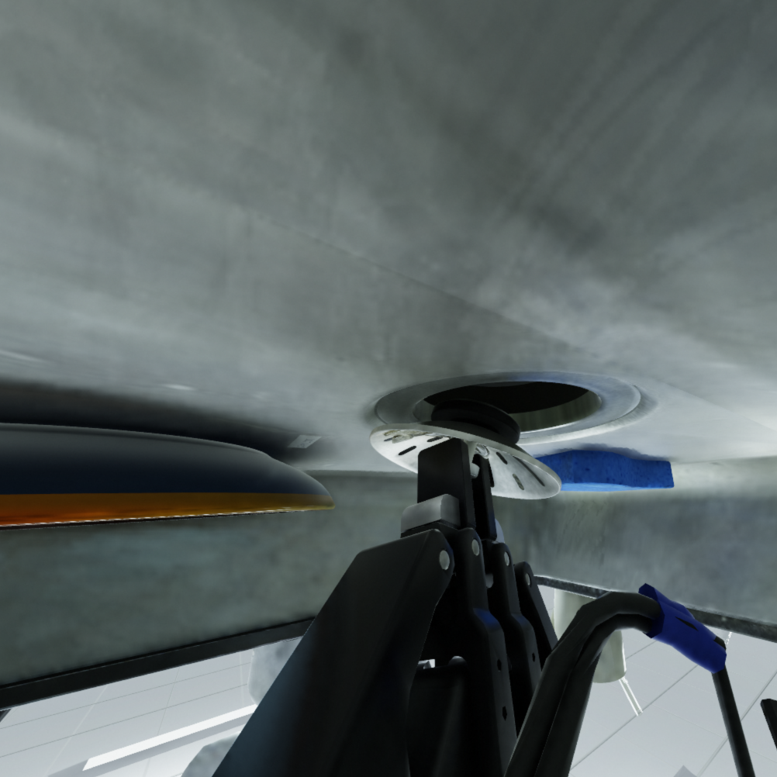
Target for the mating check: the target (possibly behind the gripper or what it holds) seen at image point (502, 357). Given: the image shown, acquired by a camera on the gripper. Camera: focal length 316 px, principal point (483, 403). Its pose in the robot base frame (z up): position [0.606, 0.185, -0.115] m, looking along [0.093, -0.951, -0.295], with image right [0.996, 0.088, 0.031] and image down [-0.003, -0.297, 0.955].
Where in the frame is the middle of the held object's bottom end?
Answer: (477, 416)
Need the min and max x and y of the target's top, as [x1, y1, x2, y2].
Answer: [417, 309, 589, 386]
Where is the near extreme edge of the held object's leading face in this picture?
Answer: (477, 398)
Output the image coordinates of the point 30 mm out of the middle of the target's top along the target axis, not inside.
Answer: (505, 415)
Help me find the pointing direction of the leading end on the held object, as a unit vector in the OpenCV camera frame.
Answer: [0.24, -0.87, 0.43]
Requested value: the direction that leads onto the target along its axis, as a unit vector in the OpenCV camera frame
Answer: [-0.03, -0.95, 0.30]
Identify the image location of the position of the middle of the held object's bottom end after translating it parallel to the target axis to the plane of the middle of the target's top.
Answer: (476, 357)
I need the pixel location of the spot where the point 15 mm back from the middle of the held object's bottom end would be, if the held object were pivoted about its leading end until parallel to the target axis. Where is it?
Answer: (478, 448)
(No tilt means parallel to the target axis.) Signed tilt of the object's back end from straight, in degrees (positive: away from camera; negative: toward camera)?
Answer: -10°
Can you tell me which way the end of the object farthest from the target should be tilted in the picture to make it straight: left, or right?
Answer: Right
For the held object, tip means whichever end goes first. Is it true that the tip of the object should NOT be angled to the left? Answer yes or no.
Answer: no
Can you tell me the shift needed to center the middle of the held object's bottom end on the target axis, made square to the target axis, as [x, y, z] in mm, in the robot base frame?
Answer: [13.1, 0.4, 0.0]
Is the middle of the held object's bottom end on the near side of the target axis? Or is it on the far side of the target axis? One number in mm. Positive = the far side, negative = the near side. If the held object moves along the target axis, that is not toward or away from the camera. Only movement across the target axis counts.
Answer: -1.2
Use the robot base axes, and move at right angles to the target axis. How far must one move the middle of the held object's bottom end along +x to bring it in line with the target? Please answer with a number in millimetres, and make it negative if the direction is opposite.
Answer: 13.1
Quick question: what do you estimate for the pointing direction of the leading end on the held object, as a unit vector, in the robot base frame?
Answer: [0.28, -0.13, -0.95]
